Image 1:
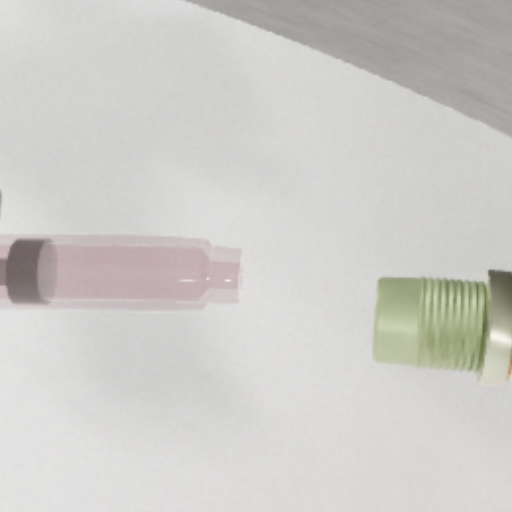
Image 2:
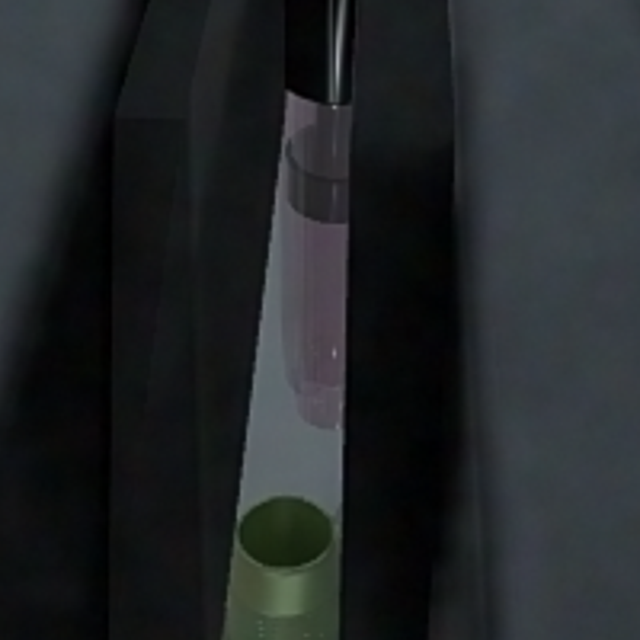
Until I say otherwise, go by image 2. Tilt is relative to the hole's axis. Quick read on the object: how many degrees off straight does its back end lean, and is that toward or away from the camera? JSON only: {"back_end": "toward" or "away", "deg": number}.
{"back_end": "toward", "deg": 6}

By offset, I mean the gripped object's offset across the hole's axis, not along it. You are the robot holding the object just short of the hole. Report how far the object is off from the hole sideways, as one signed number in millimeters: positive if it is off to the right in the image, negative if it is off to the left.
+3.5 mm

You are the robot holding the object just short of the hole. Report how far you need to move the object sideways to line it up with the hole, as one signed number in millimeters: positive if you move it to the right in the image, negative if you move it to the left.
-3.5 mm

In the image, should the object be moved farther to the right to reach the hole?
No
